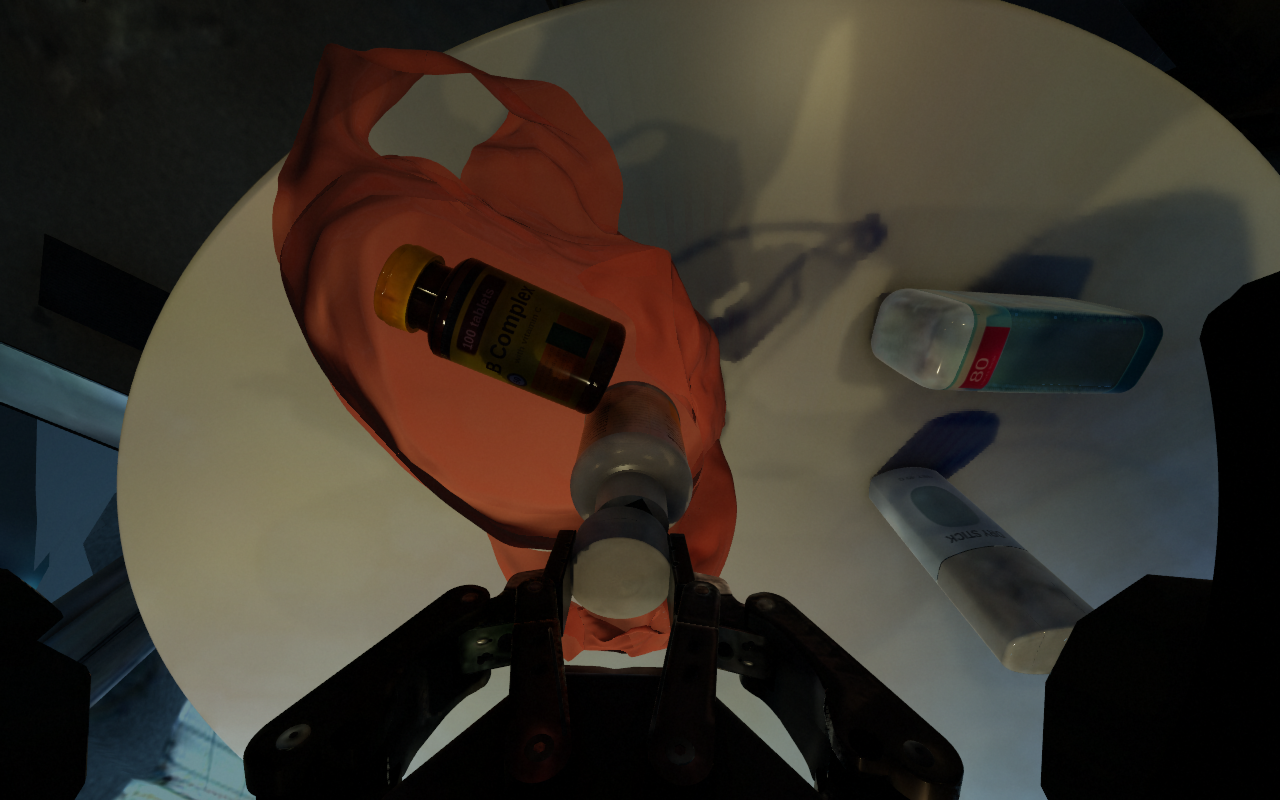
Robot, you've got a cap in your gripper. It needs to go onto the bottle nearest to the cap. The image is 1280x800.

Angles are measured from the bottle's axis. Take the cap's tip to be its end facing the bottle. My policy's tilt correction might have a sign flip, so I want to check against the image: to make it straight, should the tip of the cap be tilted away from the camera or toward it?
The tip should be tilted toward the camera.
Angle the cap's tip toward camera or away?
toward
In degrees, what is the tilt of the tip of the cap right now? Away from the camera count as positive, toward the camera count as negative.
+2°
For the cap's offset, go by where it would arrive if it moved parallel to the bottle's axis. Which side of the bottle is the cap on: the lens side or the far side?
the far side
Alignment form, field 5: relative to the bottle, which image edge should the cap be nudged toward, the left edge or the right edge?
Right edge
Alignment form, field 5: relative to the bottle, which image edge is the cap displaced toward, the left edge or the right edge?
Left edge
